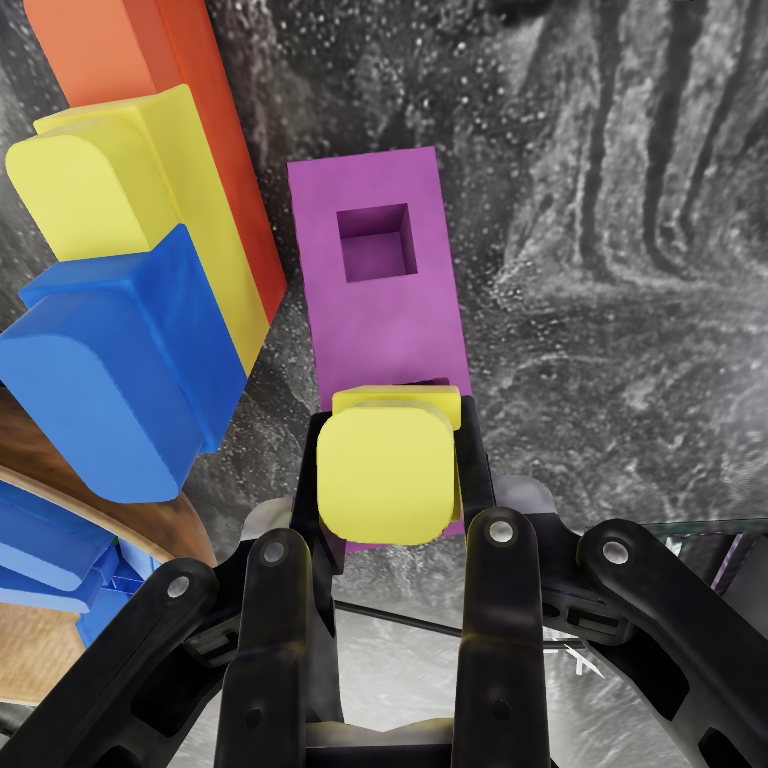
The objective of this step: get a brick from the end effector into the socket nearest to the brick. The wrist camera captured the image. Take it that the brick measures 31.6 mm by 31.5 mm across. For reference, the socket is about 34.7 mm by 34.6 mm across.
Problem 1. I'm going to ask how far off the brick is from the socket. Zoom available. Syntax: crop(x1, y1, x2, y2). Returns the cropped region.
crop(280, 330, 520, 570)
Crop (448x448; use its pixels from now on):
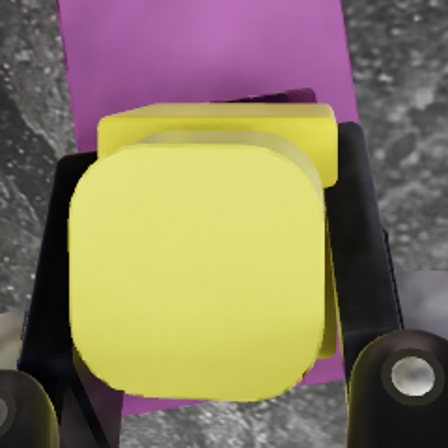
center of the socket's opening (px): (234, 195)
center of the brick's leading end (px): (240, 195)
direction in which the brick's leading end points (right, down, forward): [0.14, -0.04, 0.99]
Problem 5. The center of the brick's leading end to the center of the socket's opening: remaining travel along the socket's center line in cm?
Unclear when looking along the axis: probably 0.30 to 2.10 cm. A look from the side would settle it.
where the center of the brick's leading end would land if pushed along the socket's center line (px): (235, 192)
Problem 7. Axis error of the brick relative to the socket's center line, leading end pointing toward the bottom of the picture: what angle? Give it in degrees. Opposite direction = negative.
-4
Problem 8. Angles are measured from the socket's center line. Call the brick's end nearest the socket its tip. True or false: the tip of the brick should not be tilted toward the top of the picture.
True
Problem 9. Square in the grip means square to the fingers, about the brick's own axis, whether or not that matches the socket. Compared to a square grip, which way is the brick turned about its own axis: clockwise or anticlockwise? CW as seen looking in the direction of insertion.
clockwise
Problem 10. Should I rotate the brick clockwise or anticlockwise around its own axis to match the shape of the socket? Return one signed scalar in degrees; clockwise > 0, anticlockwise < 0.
-8
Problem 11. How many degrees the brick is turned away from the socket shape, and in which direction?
8° clockwise
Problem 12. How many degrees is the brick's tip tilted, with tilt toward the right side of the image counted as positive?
12°
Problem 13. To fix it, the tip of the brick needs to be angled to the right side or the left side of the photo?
It needs to be angled to the left side.
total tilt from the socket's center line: 12 degrees
